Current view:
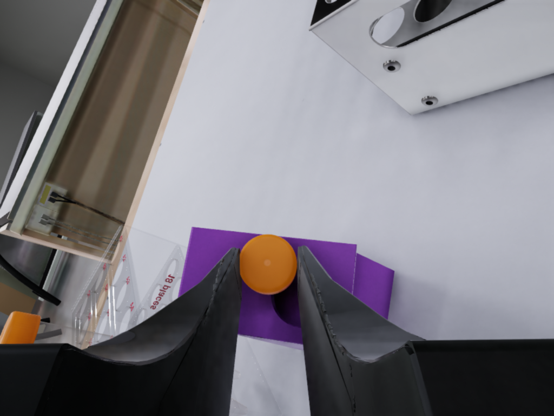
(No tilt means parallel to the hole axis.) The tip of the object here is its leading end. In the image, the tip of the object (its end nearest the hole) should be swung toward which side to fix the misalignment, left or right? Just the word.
right

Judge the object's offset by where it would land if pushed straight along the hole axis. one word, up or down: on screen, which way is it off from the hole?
up

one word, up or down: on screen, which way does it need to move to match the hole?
down

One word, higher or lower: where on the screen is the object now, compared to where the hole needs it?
higher

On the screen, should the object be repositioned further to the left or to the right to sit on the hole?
It should be repositioned further to the right.

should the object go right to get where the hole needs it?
yes

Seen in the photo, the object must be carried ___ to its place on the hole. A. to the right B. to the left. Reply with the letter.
A
